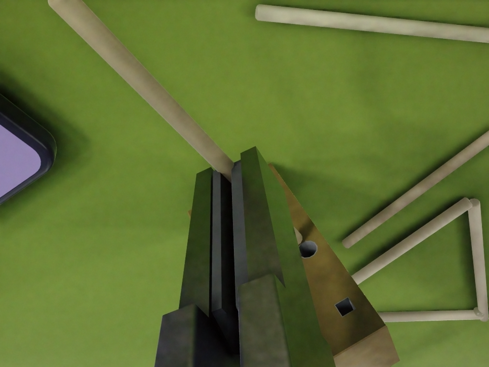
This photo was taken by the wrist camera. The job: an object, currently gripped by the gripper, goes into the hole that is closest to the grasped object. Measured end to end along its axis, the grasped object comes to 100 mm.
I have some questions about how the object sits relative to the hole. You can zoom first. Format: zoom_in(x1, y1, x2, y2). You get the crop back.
zoom_in(250, 190, 350, 290)
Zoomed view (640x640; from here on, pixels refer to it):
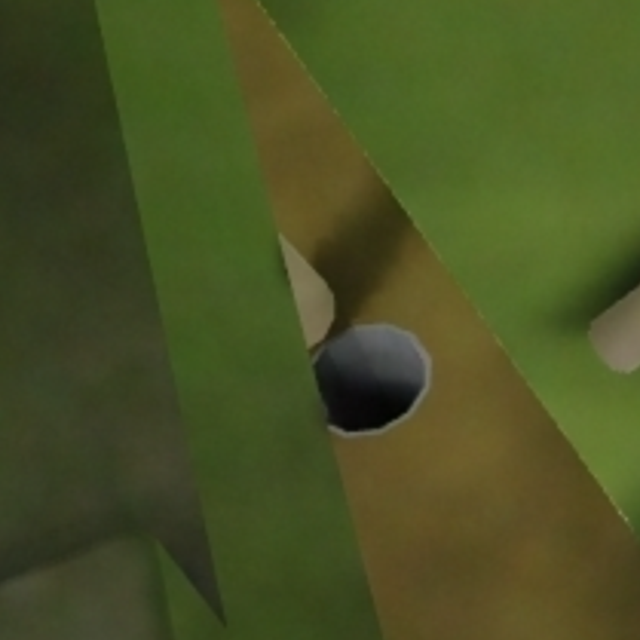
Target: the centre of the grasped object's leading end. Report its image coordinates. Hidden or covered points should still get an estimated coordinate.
(297, 317)
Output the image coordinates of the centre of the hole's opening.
(366, 379)
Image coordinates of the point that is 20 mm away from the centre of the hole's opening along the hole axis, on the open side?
(235, 118)
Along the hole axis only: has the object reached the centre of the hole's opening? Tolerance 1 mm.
Yes
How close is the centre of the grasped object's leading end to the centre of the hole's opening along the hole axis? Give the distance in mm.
1 mm
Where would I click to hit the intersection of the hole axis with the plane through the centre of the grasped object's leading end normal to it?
(362, 371)
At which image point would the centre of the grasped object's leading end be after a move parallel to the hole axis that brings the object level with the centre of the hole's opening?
(301, 325)
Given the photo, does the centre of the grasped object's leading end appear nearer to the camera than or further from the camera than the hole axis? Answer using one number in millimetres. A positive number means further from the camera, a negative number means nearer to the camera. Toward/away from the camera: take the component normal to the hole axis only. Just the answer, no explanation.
+5
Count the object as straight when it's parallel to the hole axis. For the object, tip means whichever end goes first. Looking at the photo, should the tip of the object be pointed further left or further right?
It should be pointed further left.
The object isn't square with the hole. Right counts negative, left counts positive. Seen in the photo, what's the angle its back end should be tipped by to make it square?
-9°
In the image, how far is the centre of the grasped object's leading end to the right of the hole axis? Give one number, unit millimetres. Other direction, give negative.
-2
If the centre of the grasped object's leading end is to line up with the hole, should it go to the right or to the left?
Right
